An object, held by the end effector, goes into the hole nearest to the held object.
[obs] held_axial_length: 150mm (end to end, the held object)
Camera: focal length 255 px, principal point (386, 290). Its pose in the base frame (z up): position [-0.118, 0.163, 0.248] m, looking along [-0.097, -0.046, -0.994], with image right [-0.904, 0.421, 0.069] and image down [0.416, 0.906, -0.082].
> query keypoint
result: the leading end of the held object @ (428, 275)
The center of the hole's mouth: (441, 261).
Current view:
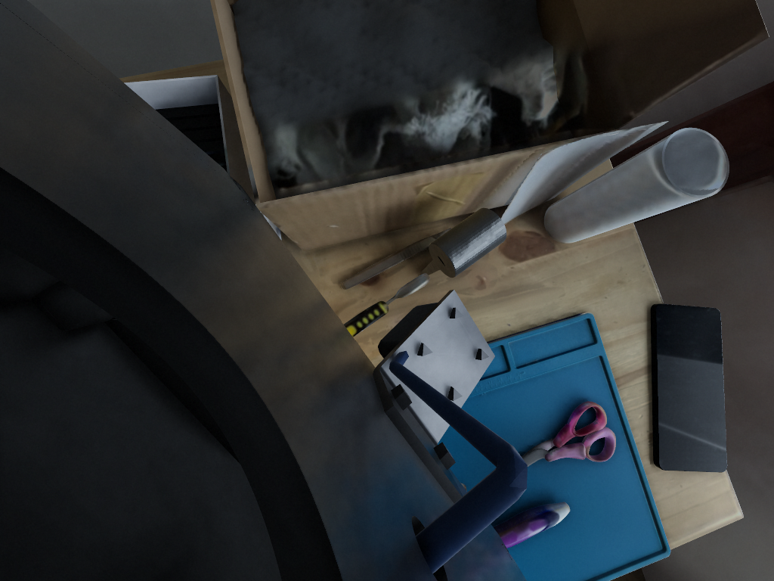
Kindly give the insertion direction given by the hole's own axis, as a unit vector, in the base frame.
[-0.98, -0.18, 0.00]
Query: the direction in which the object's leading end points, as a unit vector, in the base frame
[-0.98, -0.18, 0.01]
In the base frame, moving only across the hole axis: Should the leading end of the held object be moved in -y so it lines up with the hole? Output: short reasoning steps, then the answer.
Move down in the image ≈ -3.2 mm, along [-0.18, 0.98, 0.01]
Move away from the camera ≈ 3.7 mm, along [0.00, 0.01, -1.00]
y: -3.2 × 0.98 + 3.7 × 0.01 = -3.1 mm
So: Yes
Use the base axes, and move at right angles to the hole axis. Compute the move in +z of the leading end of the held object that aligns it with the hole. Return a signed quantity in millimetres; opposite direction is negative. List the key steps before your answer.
Move down in the image ≈ -3.2 mm, along [-0.18, 0.98, 0.01]
Move away from the camera ≈ 3.7 mm, along [0.00, 0.01, -1.00]
z: -3.2 × 0.01 + 3.7 × -1.0 = -3.7 mm
So: -3.7
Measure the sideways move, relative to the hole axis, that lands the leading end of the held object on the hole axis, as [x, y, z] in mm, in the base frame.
[0.6, -3.1, -3.8]
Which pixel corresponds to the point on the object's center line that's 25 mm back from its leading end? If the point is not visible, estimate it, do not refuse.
(399, 296)
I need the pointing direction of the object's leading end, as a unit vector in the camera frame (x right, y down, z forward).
[0.82, -0.57, 0.10]
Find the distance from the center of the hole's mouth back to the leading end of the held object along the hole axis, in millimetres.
14.9 mm
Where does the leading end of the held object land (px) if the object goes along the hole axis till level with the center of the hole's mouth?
(445, 263)
